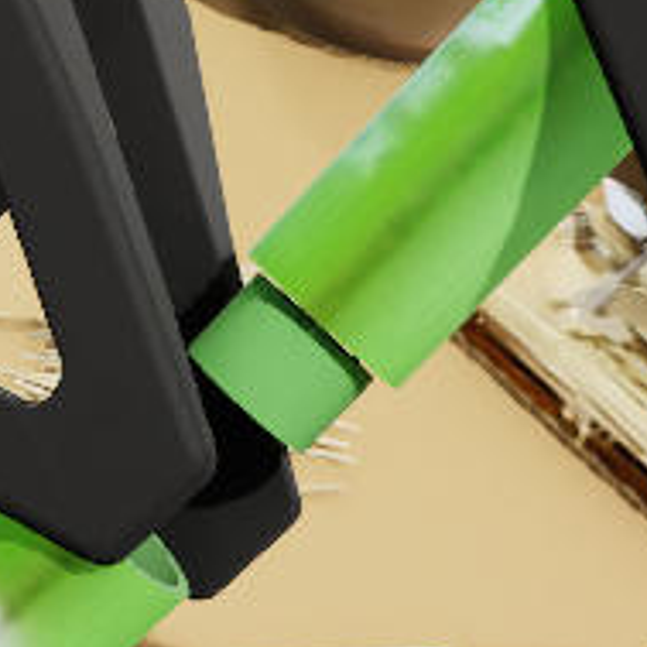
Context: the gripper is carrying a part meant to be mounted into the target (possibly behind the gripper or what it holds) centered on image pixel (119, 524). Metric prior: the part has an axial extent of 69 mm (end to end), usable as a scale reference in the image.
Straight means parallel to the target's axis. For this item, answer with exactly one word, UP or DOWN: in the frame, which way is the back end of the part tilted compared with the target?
UP
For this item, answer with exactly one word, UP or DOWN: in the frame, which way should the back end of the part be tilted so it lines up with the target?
DOWN
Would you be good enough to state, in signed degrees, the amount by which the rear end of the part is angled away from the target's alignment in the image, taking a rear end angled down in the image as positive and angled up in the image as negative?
-3°
